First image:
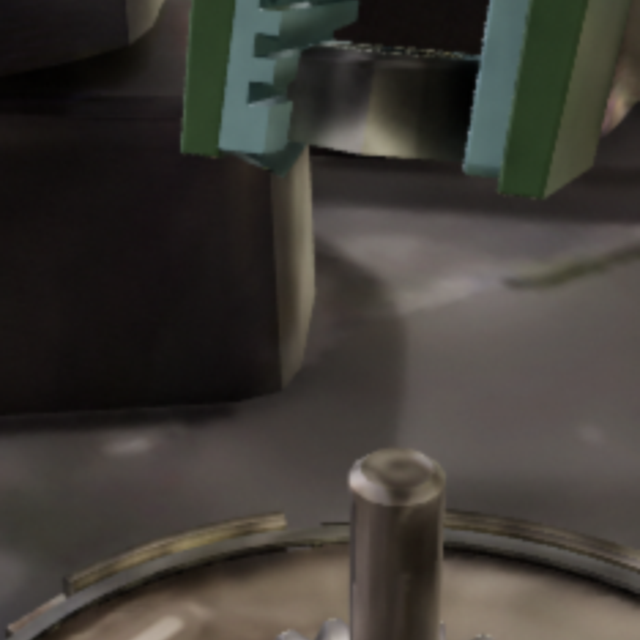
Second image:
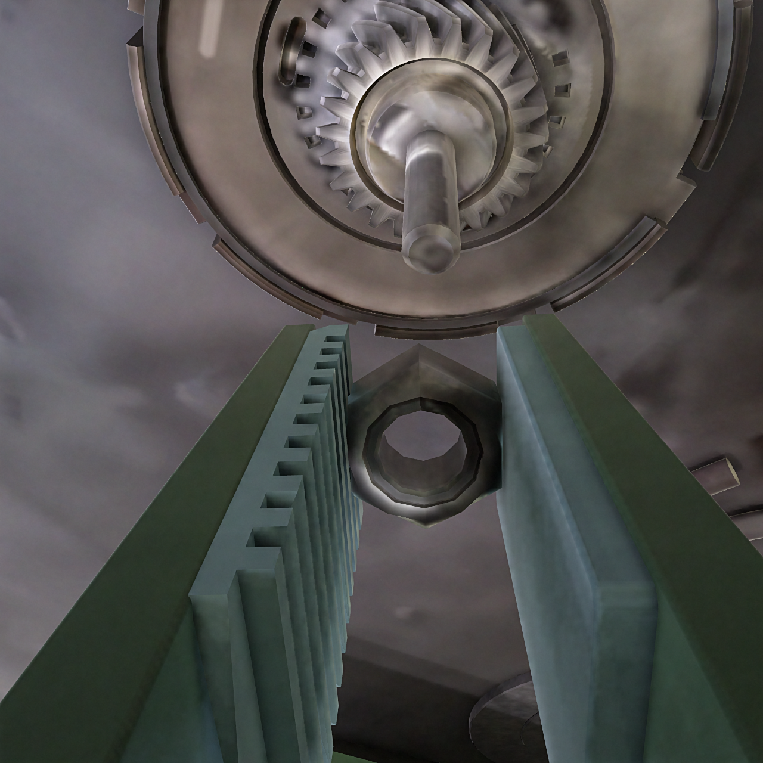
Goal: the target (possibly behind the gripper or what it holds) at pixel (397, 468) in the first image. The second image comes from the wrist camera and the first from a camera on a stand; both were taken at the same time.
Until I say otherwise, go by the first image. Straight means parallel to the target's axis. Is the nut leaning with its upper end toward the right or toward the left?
Its upper end is leaning toward the right.
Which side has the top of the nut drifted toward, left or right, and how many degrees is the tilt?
Right, 8°
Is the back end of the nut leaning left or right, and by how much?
Right, 8°
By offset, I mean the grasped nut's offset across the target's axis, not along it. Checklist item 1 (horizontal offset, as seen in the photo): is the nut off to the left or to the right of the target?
Left
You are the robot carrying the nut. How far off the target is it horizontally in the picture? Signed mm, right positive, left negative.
-1 mm
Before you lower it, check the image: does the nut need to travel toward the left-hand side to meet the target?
No
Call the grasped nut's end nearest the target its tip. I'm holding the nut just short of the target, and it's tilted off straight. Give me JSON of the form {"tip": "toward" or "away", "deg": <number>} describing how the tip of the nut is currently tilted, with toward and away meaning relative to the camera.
{"tip": "toward", "deg": 23}
